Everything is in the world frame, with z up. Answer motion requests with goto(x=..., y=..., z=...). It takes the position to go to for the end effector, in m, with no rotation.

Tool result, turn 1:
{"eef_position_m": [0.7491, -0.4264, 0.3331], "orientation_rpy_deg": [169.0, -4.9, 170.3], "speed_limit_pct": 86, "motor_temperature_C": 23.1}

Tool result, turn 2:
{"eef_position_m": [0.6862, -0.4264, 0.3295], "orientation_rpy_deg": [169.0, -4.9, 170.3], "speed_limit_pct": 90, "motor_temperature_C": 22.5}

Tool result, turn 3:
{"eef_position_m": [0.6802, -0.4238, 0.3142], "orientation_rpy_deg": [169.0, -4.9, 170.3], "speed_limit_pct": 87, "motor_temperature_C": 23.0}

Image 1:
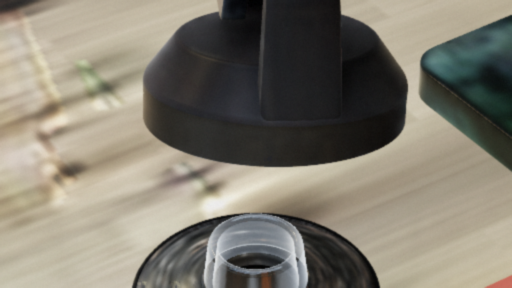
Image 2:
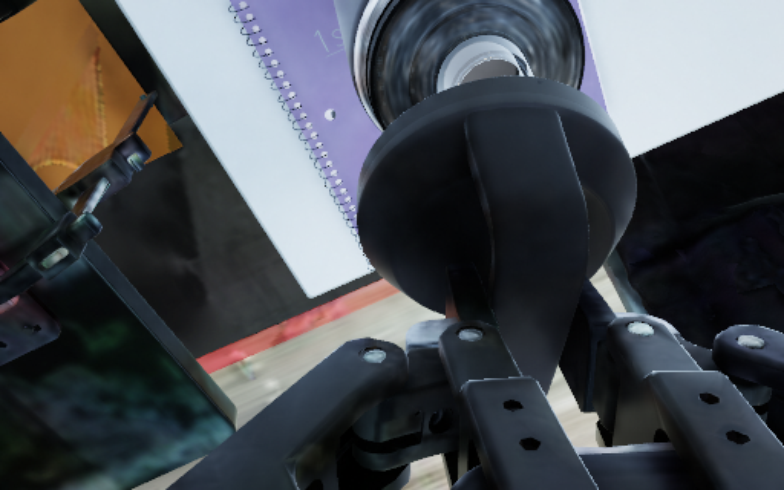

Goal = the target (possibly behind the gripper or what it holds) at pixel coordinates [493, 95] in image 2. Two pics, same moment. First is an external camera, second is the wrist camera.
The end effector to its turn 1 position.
goto(x=0.7491, y=-0.4264, z=0.3331)
